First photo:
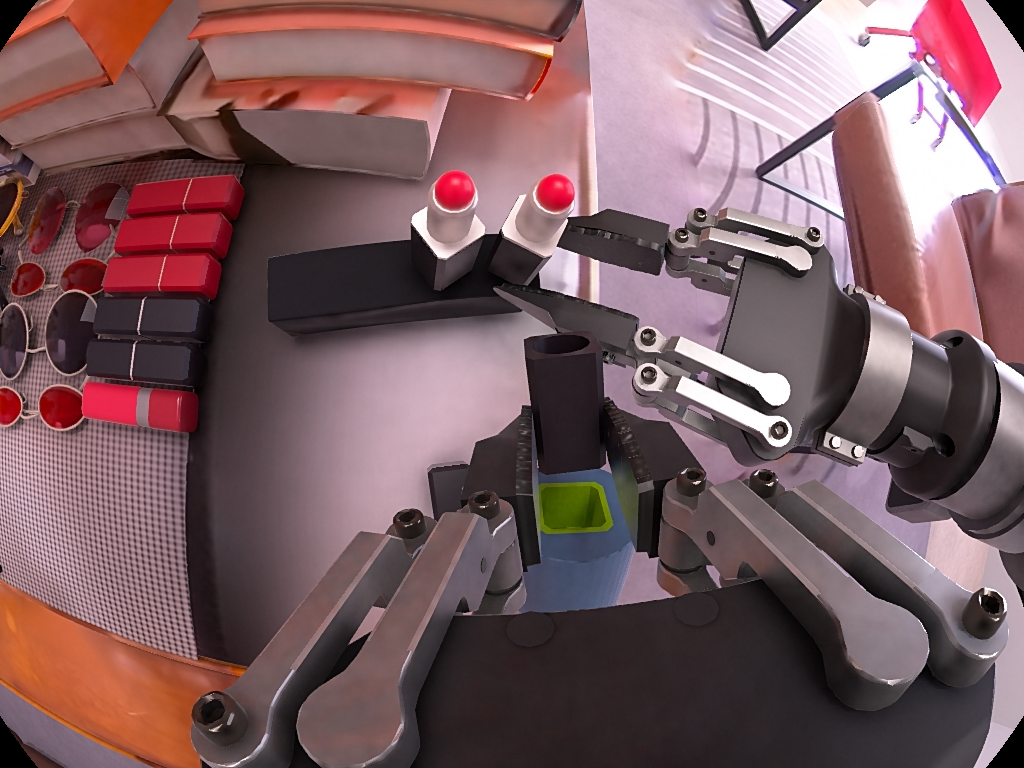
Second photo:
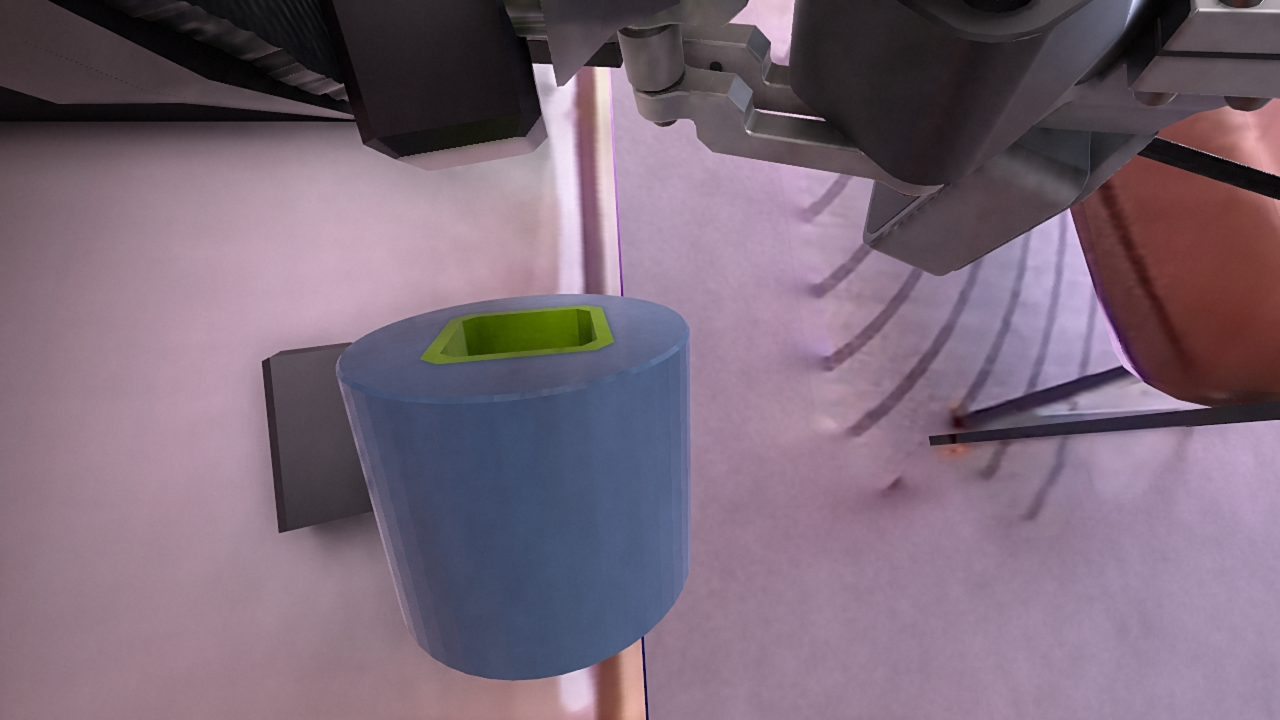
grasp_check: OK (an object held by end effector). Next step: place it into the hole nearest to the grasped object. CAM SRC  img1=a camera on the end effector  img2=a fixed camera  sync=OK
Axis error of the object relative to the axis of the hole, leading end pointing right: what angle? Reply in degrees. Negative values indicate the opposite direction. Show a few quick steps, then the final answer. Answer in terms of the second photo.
Leading end at (471, 155)
10 mm back along its center line: (450, 72)
If it were straight, that would be at (459, 70)
The difference has a component of 9.7 px left
At about 8.26 px/mm, that's 9.7 / 8.26 = 1.2 mm
Its tail end leans asin(1.2 / 10) = 7° that way, so its leading end points right
Answer: 7

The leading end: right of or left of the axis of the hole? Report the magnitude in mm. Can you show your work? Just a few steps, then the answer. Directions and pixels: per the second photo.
Leading end at (471, 155), hole at (524, 329)
Gap along the axis ≈ 25.8 mm
Pushed straight in, it lands at (498, 339)
Its miss has a component of 26.2 px left
Scale that way ≈ 6.59 px/mm
Offset = 26.2 / 6.59 = 4.0 mm
Answer: 4.0 mm left

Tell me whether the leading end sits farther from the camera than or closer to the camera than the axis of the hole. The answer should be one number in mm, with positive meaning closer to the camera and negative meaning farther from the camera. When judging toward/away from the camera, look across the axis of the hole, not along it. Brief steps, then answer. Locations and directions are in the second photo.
The second photo: leading end at (471, 155), hole at (524, 329)
The first photo: leading end at (570, 458), hole at (572, 506)
Let g be the gap along the axis, d the offset away from the second photo's camera, and s the offset to the right in the second photo
s ≈ -4.0 mm
In the second photo it looks 23.9 mm out along the axis: 0.96 g + 0.27 d + 0.01 s = 23.9
In the first photo it looks 15.4 mm out along the axis: 0.72 g + 0.65 d + 0.22 s = 15.4
Solving: g = 26.0 mm, d = -3.7 mm
Answer: 3.7

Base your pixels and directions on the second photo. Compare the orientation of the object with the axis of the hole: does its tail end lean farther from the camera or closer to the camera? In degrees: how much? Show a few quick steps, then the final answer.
If it were straight, the object would be seen about 93° from end-on
It's seen about 98° from end-on
Its tail end leans 98 - 93 = 5° farther from the camera, so its leading end points closer to the camera
Answer: 5° farther
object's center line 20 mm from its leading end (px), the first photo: (565, 403)
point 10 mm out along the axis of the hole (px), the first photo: (574, 486)
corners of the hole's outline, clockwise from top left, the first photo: (540, 487), (596, 485), (607, 526), (544, 529)
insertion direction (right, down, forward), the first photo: [0.00, 0.89, 0.46]
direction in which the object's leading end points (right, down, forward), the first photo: [0.13, 0.91, 0.39]
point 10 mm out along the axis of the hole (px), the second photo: (516, 267)
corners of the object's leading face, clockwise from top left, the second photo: (367, 159), (540, 129), (548, 152), (419, 175)
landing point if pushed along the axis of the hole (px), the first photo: (564, 514)
